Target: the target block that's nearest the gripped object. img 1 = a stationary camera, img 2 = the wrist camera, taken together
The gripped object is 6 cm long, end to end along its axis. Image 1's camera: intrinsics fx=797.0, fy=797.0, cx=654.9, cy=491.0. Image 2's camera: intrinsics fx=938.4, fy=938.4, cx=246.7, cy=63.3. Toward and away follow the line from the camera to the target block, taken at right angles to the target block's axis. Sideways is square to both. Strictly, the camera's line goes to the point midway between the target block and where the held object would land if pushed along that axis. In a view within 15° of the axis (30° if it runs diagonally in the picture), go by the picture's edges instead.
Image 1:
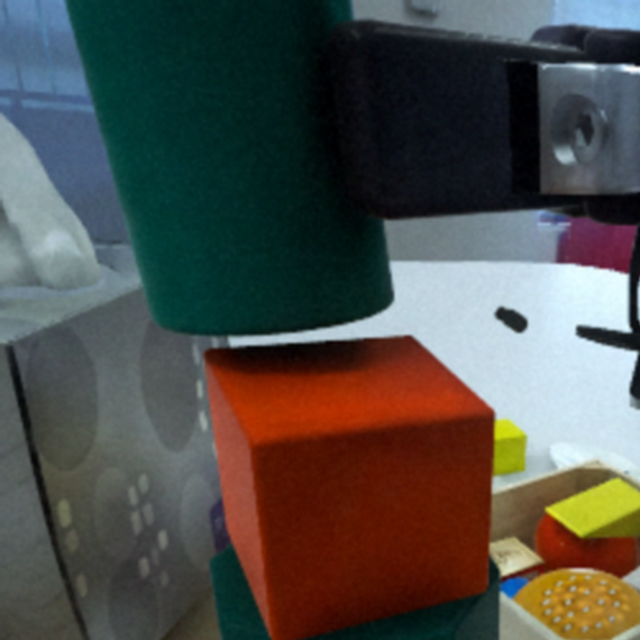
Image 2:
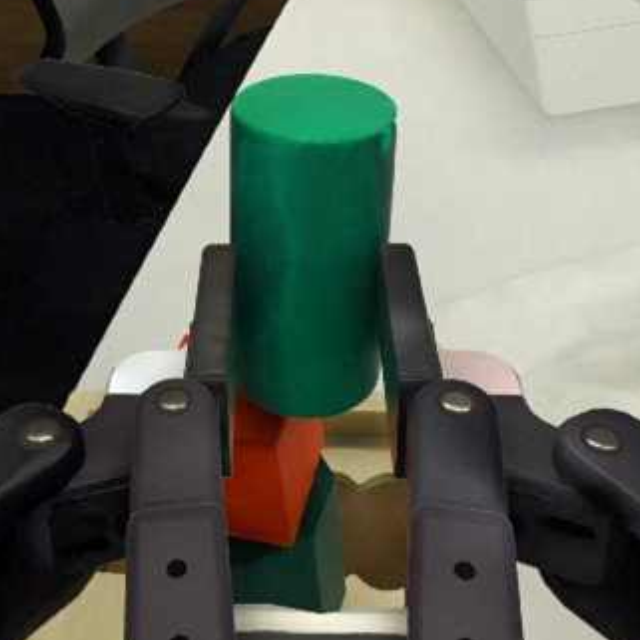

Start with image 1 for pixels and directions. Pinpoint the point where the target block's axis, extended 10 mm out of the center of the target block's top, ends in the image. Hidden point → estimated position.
x=343, y=299

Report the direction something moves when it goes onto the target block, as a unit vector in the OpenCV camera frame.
[-0.14, 0.87, 0.47]

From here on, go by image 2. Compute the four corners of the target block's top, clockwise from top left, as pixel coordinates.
x=183, y=330, x=311, y=343, x=276, y=448, x=134, y=428

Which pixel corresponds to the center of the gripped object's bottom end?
x=304, y=367

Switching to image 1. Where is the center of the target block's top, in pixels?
x=346, y=376

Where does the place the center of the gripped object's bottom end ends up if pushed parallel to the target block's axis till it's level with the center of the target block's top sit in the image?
x=282, y=336

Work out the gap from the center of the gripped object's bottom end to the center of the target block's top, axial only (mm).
3.5 mm

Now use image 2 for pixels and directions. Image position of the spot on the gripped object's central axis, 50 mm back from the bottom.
x=312, y=152

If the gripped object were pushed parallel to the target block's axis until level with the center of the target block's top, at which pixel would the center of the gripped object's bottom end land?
x=306, y=380

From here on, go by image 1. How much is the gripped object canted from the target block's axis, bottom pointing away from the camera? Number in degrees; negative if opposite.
-6

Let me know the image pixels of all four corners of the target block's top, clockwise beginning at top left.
x=199, y=344, x=413, y=332, x=499, y=408, x=250, y=438

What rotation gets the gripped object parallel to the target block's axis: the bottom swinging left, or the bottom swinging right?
left

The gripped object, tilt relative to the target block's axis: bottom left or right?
right

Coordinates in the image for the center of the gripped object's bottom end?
x=280, y=311

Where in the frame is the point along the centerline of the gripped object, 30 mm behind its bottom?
x=229, y=66

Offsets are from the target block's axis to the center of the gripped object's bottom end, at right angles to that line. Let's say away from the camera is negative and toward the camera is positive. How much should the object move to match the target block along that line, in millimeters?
+15.3 mm

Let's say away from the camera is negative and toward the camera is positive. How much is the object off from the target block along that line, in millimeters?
-15.3 mm

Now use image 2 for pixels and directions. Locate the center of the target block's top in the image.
x=226, y=384

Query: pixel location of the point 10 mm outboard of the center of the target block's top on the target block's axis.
x=218, y=348

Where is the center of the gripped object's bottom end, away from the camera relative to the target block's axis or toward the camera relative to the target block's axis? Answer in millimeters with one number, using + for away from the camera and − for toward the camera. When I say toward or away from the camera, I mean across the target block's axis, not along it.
-3.2
